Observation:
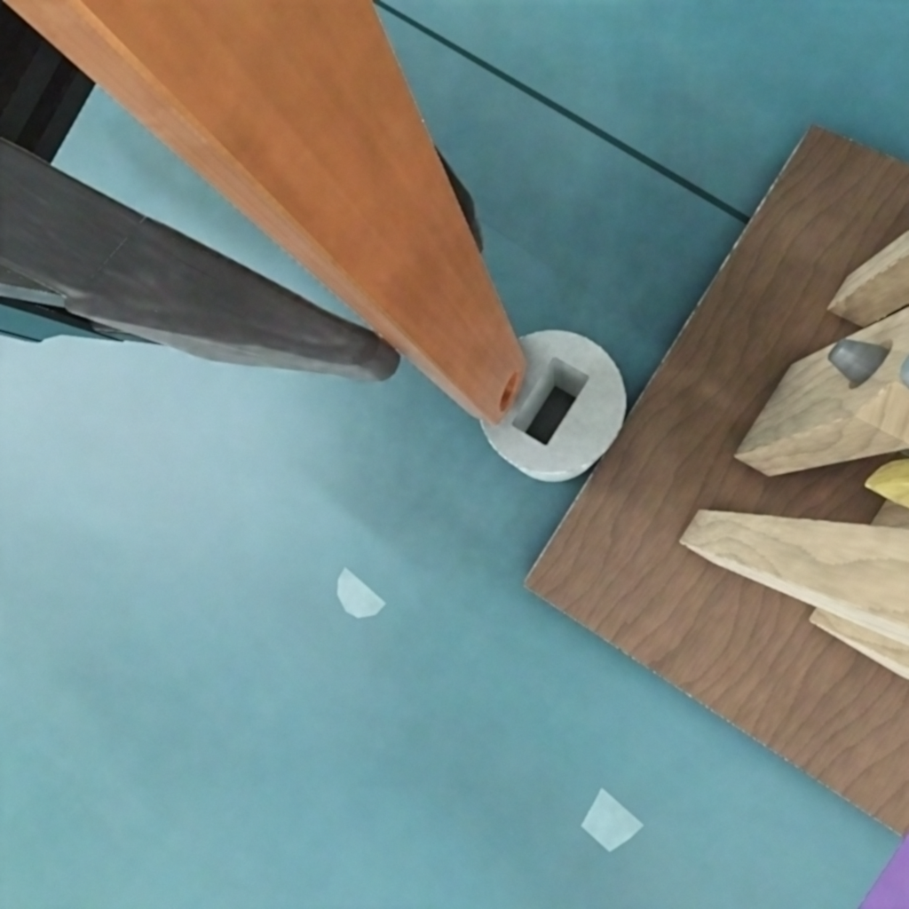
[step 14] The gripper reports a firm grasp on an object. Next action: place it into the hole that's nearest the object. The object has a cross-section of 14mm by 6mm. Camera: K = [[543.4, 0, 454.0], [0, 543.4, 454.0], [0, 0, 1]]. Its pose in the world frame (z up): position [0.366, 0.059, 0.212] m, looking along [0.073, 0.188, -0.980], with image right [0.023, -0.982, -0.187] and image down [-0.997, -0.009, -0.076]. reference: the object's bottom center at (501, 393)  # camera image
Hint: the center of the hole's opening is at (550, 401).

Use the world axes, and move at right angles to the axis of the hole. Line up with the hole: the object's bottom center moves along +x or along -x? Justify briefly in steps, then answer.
Move right ≈ 9.7 mm, along [0.02, -1.00, 0.00]
Move toward the bottom of the picture ≈ 1.8 mm, along [-1.00, -0.02, 0.00]
x: 9.7 × 0.02 + 1.8 × -1.0 = -1.6 mm
Answer: -x
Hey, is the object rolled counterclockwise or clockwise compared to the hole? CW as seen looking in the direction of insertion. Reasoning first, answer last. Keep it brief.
Across its bottom, its midline runs from (492, 413) to (511, 374)
Matched to the hole, that would run from (490, 411) to (513, 375)
So it's rolled about 7° counterclockwise
Answer: counterclockwise
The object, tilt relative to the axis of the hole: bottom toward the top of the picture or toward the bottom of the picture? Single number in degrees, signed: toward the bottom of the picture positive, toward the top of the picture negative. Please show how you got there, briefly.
Bottom at (501, 393)
50 mm back along its center line: (431, 294)
If it were straight, that would be at (458, 313)
The difference has a component of 21.7 px toward the top of the picture
At about 8.37 px/mm, that's 21.7 / 8.37 = 2.6 mm
Its upper end leans asin(2.6 / 50) = 3° that way, so its bottom points toward the bottom of the picture
Answer: 3
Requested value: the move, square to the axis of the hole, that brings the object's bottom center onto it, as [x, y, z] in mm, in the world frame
[-1.5, -9.8, 0.0]
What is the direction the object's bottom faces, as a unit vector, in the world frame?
[-0.05, -0.07, -1.00]
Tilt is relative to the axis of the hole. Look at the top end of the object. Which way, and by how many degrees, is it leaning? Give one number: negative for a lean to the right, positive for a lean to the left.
+4°
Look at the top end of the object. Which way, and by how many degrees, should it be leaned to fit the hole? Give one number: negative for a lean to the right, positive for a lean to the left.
-4°
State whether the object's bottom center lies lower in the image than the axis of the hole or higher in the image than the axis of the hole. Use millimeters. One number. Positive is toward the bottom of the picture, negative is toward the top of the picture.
-1.8
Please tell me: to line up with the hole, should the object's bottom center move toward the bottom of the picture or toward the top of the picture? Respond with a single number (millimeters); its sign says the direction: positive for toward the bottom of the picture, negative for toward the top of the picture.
1.8
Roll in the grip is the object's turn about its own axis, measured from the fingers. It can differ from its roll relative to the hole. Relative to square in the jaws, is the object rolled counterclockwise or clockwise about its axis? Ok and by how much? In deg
7° counterclockwise
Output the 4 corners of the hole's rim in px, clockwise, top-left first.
(553, 355), (590, 376), (546, 446), (510, 424)
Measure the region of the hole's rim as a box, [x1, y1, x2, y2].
[510, 355, 590, 446]
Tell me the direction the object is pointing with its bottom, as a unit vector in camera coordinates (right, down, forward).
[0.25, 0.13, 0.96]
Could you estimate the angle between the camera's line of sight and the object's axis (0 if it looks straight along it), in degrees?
17
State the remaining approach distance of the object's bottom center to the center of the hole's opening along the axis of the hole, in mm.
Unclear when looking along the axis: about 0 to 4 mm. A side view would help.
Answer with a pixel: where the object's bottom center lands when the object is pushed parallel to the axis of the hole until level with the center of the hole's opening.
(502, 394)
